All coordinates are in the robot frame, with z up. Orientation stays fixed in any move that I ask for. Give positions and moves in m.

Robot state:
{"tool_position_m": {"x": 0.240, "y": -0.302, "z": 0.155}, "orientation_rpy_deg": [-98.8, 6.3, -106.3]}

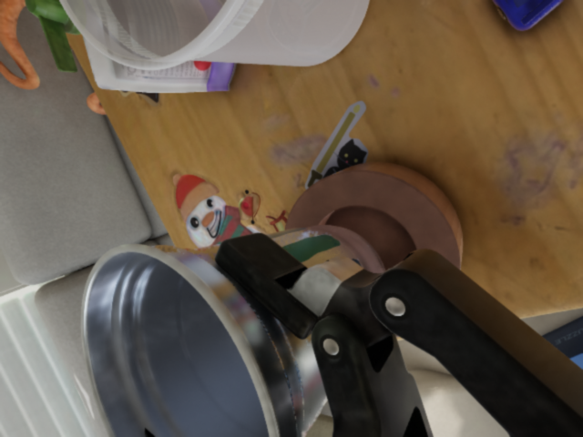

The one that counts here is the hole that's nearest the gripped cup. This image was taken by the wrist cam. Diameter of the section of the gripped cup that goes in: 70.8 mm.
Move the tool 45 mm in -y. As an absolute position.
{"x": 0.240, "y": -0.347, "z": 0.155}
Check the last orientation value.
[-98.8, 6.3, -106.3]
